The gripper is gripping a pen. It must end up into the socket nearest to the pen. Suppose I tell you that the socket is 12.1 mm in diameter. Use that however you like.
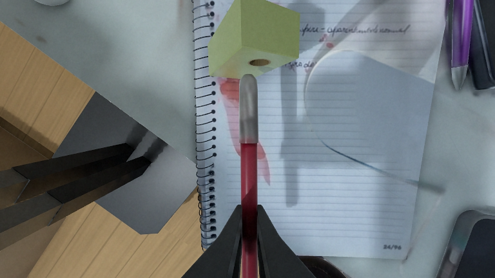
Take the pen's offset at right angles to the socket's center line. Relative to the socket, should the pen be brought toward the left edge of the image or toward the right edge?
It should be brought toward the right edge.

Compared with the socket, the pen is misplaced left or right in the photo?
Left

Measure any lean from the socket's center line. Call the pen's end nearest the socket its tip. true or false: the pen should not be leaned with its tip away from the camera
true

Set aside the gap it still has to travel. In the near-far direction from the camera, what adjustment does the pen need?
Move it farther from the camera.

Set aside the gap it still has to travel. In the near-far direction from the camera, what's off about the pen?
It's too near the camera.

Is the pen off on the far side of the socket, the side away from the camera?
No
